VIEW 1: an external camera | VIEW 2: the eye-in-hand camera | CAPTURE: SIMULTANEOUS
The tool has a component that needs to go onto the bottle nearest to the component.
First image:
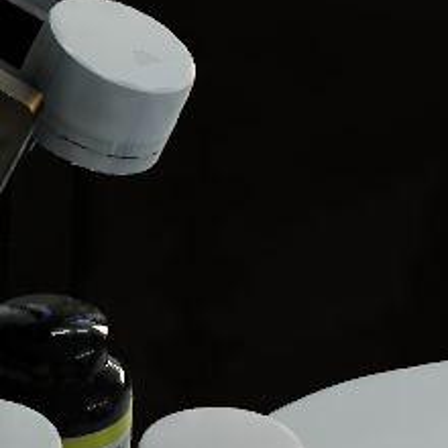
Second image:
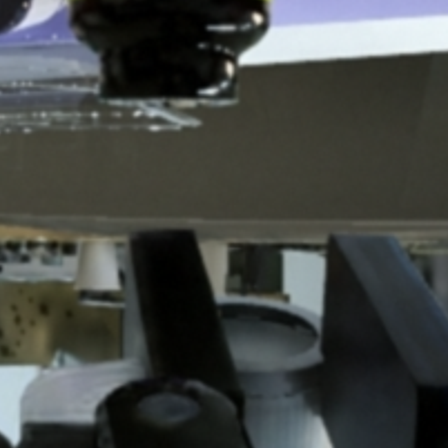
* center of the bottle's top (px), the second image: (168, 100)
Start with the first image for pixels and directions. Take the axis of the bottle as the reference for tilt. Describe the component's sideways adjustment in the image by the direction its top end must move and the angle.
Left, 20°
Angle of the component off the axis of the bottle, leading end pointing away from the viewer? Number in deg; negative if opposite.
5
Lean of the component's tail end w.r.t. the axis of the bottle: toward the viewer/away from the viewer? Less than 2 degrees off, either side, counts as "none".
toward
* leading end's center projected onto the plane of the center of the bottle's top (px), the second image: (245, 103)
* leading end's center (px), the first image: (84, 124)
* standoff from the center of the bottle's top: 2.61 cm
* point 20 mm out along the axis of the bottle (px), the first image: (52, 193)
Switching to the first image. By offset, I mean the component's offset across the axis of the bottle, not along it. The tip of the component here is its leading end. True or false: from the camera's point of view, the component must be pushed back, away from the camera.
False
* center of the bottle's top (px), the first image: (47, 323)
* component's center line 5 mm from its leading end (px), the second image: (243, 370)
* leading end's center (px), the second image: (245, 330)
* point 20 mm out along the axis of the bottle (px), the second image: (167, 275)
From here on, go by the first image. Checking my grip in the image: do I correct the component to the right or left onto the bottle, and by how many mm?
Left, 3.9 mm
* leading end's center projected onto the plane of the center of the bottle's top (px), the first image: (77, 293)
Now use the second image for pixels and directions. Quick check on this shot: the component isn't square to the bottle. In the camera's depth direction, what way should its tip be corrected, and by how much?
Away from the camera, 20°
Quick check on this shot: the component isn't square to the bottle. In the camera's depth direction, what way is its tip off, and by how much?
Toward the camera, 20°
